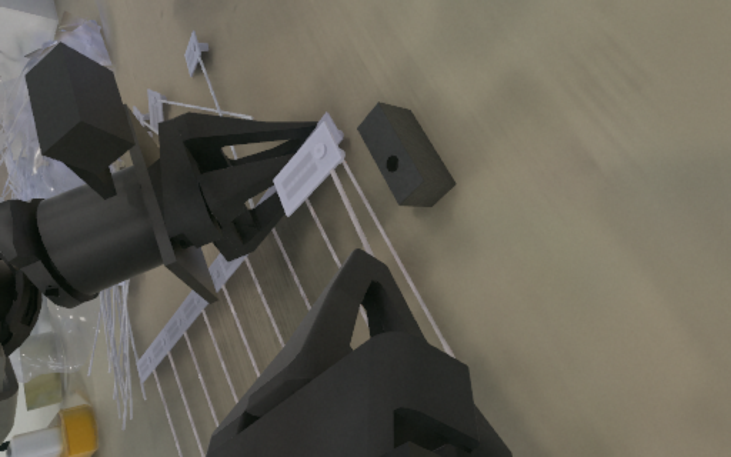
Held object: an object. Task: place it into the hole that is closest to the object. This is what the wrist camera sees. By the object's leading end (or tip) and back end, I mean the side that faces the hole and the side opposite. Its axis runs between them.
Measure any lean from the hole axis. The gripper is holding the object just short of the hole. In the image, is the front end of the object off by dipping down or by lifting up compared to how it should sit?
down
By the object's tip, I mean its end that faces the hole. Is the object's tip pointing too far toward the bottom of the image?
Yes
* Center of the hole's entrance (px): (392, 163)
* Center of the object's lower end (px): (339, 156)
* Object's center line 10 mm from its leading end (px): (322, 151)
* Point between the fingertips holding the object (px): (370, 263)
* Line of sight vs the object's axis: 47°
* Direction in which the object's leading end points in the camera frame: [0.67, 0.09, 0.73]
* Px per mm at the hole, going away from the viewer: 1.6
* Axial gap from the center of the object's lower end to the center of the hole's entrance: 33.2 mm
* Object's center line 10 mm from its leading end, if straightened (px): (321, 154)
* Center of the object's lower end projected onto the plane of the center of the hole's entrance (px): (392, 163)
